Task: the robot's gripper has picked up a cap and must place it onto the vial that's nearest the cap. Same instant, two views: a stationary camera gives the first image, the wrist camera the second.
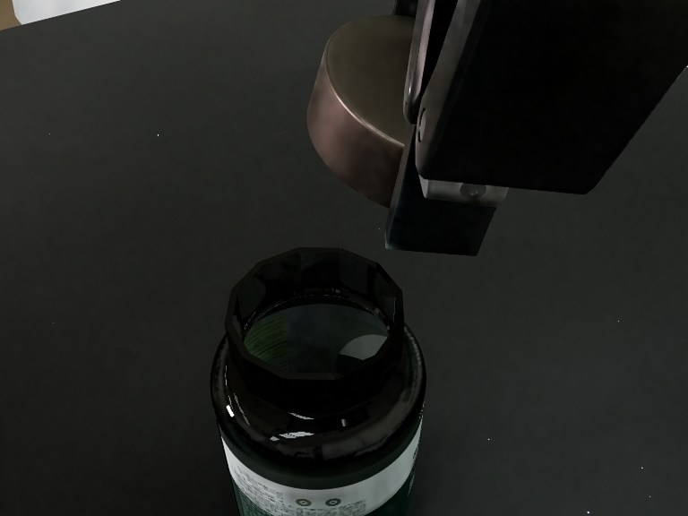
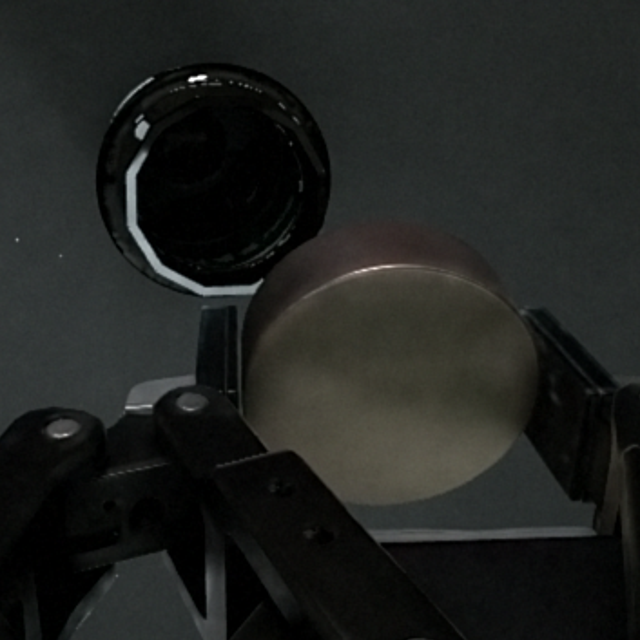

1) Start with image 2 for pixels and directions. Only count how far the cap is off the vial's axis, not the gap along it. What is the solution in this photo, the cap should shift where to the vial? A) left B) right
A
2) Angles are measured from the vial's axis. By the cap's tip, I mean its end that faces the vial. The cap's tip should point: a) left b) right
a
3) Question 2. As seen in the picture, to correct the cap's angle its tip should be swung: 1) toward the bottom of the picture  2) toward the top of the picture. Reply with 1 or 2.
1
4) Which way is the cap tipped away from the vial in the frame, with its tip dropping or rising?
rising
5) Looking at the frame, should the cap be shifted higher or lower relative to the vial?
Higher
